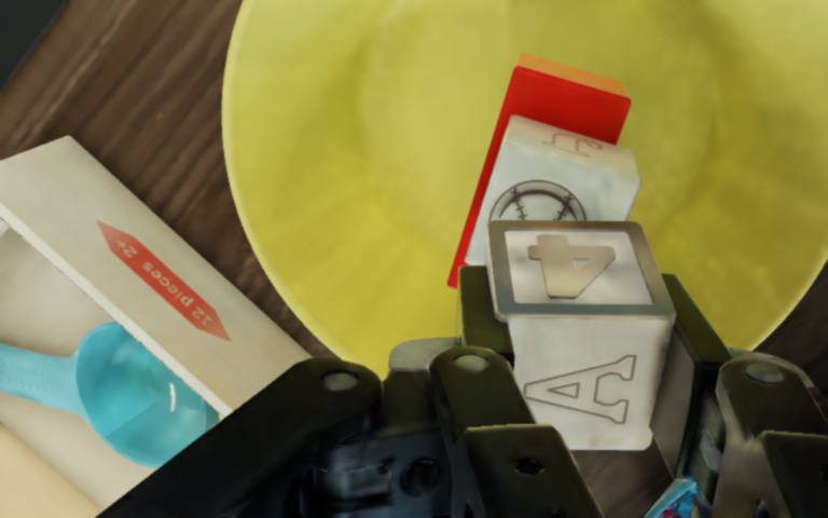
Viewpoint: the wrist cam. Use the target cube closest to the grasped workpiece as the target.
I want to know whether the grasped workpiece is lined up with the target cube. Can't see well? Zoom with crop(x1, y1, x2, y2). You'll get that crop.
crop(390, 130, 740, 480)
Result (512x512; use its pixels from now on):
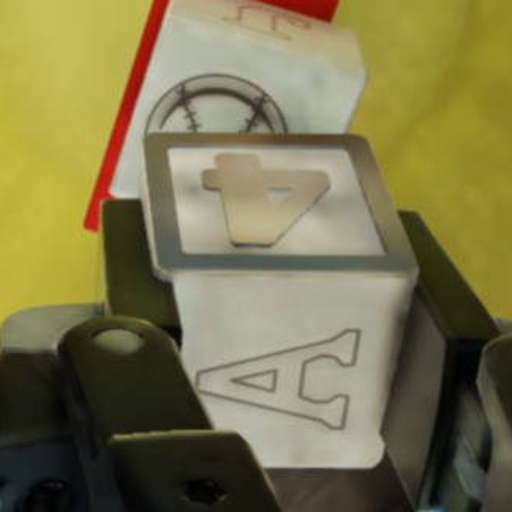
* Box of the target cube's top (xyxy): [105, 12, 370, 259]
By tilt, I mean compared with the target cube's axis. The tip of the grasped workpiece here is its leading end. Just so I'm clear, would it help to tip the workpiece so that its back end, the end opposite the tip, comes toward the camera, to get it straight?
Yes
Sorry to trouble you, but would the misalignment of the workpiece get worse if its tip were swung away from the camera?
No
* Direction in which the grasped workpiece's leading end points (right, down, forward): [0.01, -0.53, 0.85]
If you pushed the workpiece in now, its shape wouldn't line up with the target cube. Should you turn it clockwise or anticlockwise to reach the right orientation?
Turn it clockwise.
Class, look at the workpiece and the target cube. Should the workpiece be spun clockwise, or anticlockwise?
clockwise
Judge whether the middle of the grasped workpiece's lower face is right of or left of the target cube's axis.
Right
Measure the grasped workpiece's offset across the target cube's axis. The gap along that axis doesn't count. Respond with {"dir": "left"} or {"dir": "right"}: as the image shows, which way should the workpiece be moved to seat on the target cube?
{"dir": "left"}
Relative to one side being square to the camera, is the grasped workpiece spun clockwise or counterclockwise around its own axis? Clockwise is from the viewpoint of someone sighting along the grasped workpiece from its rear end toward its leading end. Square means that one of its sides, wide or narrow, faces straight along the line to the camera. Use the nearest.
Clockwise
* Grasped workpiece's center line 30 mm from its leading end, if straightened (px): (239, 319)
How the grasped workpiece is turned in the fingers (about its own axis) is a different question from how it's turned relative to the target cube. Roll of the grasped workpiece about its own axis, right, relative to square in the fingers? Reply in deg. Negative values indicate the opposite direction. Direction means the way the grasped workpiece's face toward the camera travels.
-3
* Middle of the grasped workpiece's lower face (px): (243, 227)
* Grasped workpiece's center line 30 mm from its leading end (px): (277, 371)
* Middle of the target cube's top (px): (233, 138)
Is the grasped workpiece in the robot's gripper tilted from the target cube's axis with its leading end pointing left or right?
Left
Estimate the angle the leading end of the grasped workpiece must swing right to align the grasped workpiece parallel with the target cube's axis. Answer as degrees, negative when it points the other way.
9
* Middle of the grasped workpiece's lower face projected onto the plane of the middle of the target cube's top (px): (245, 187)
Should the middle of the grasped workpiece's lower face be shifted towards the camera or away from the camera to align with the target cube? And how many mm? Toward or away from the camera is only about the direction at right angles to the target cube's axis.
Towards, 7 mm
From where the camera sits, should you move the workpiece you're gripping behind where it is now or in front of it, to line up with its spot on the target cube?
In front
